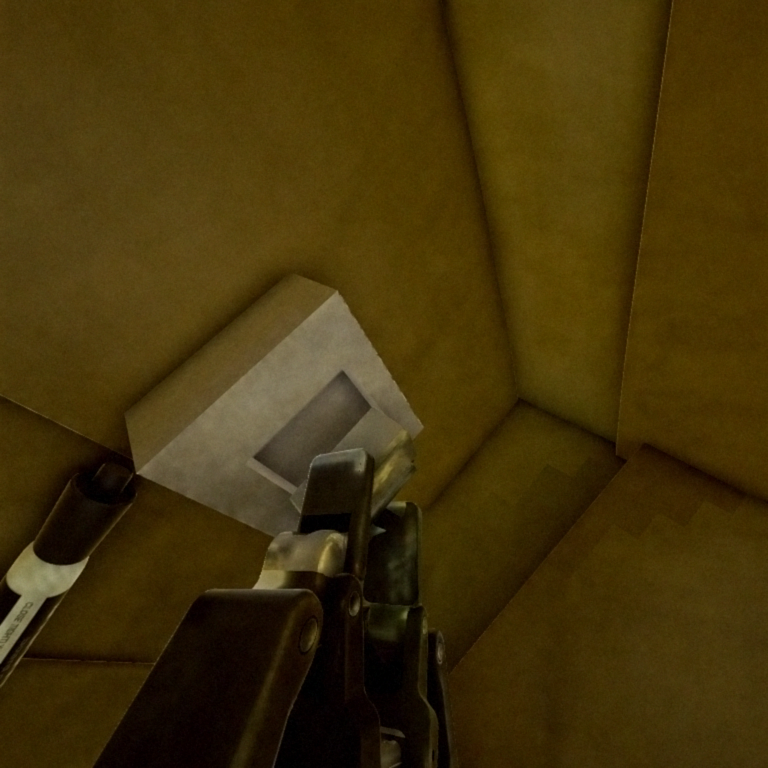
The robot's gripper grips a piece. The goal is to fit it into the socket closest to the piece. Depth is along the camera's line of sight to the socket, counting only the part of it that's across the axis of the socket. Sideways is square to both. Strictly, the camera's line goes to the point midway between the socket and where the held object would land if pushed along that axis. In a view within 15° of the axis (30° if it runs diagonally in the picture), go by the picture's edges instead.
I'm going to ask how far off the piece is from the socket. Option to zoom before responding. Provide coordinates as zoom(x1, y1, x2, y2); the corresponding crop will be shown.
zoom(130, 260, 470, 600)
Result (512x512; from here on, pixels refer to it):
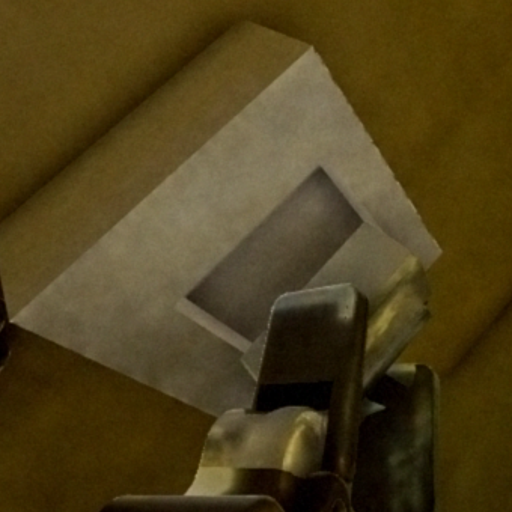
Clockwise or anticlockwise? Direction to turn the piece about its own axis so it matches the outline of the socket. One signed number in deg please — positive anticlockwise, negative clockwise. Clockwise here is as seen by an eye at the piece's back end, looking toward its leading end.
0
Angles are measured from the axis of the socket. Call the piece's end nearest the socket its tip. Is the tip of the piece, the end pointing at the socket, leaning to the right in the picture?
No
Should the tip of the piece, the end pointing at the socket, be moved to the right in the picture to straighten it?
Yes
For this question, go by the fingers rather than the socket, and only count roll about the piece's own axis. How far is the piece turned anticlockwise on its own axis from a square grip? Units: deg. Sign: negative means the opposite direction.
0
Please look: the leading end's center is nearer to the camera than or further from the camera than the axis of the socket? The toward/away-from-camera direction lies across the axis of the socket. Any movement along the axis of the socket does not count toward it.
Further
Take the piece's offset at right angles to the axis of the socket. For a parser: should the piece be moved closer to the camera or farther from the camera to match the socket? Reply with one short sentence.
It should be moved closer to the camera.
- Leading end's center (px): (342, 321)
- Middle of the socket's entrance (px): (304, 277)
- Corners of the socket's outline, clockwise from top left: (172, 307), (326, 156), (400, 255), (286, 379)
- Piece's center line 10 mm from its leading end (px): (366, 343)
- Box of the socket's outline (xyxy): [172, 156, 400, 379]
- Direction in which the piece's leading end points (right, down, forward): [-0.64, -0.38, 0.67]
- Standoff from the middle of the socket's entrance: 2.3 mm
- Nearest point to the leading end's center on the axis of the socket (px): (309, 282)
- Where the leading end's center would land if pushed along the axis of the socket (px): (337, 316)
